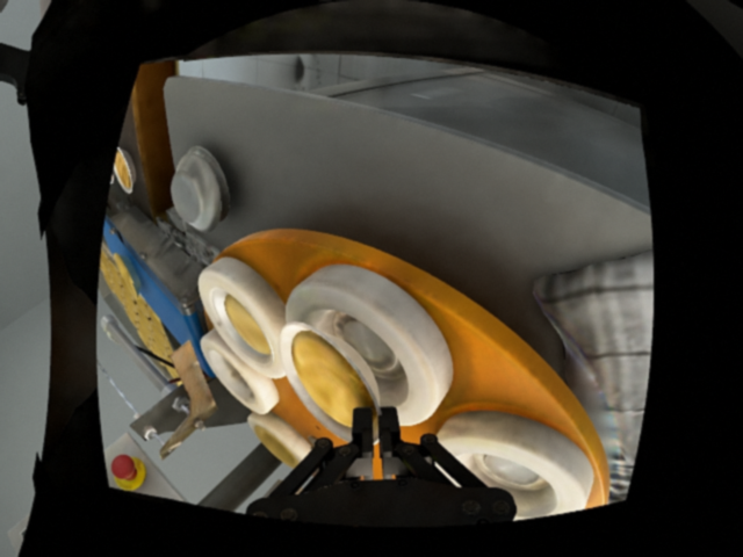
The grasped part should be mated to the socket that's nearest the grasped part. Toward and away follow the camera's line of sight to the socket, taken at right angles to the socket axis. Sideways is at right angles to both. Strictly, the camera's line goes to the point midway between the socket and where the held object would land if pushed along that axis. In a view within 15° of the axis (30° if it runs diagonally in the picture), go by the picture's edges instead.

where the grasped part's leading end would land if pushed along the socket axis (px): [358, 359]
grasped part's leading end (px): [345, 373]
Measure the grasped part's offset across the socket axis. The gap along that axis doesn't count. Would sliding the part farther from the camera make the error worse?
No
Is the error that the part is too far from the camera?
No
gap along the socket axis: 12.0 mm
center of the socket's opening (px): [353, 362]
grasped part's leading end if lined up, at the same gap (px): [340, 376]
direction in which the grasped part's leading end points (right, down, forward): [0.66, -0.39, 0.64]
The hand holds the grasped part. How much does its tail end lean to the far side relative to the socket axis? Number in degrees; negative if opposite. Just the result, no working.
-1
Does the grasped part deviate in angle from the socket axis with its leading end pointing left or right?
right
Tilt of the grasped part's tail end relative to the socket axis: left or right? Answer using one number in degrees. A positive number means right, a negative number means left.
-8
